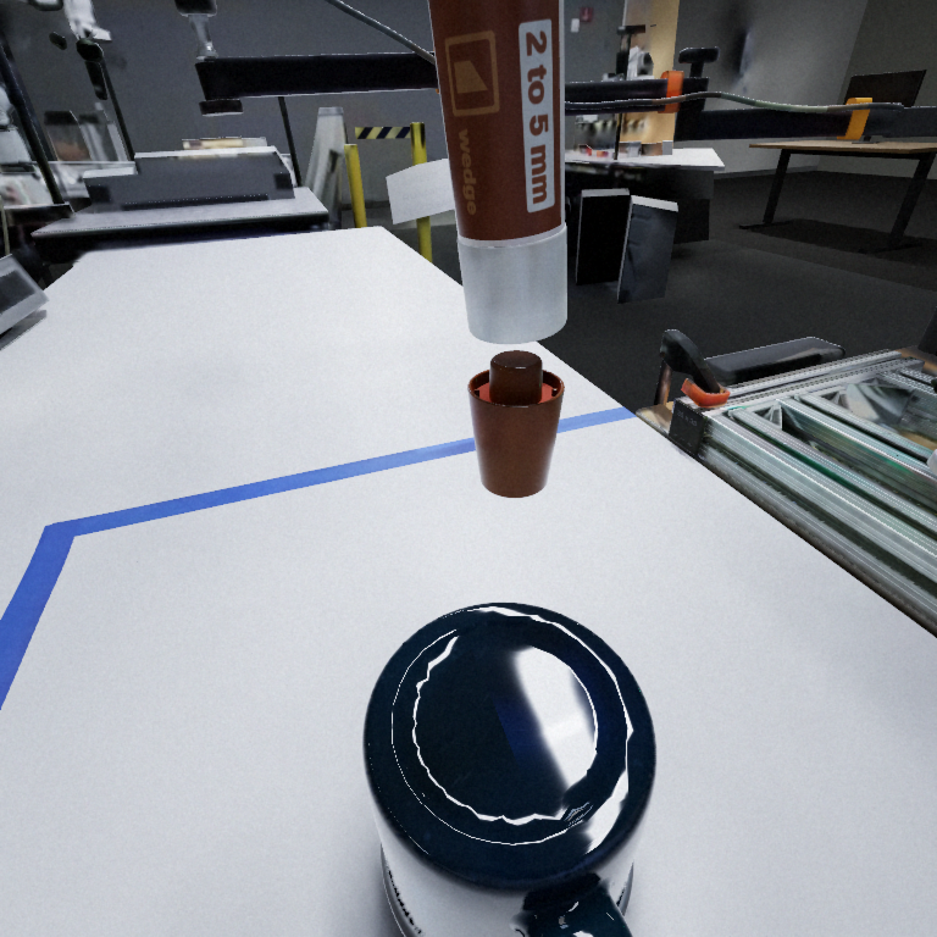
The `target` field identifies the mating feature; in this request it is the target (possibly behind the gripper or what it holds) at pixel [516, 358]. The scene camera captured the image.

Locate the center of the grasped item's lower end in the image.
(517, 323)
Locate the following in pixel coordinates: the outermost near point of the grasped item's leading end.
(517, 345)
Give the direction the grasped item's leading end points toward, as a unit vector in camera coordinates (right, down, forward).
[0.12, 0.77, 0.63]
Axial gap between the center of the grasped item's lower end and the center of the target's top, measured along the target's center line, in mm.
7.0 mm
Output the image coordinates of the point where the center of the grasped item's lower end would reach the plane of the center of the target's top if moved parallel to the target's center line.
(516, 359)
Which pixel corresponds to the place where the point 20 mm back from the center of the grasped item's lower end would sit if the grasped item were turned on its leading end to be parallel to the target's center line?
(519, 199)
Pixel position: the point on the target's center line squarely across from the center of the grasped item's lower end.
(517, 322)
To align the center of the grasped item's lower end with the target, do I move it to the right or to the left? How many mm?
0.0 mm
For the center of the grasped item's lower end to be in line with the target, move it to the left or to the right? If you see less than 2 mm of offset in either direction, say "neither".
neither
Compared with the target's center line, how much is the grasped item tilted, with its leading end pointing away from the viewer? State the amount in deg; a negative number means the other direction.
5
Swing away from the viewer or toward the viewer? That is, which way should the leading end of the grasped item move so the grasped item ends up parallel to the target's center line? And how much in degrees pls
toward, 5 deg
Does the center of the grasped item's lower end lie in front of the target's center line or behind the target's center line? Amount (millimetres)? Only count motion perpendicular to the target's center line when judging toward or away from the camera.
in front, 0.5 mm
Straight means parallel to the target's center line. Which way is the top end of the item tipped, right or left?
It's tipped left.
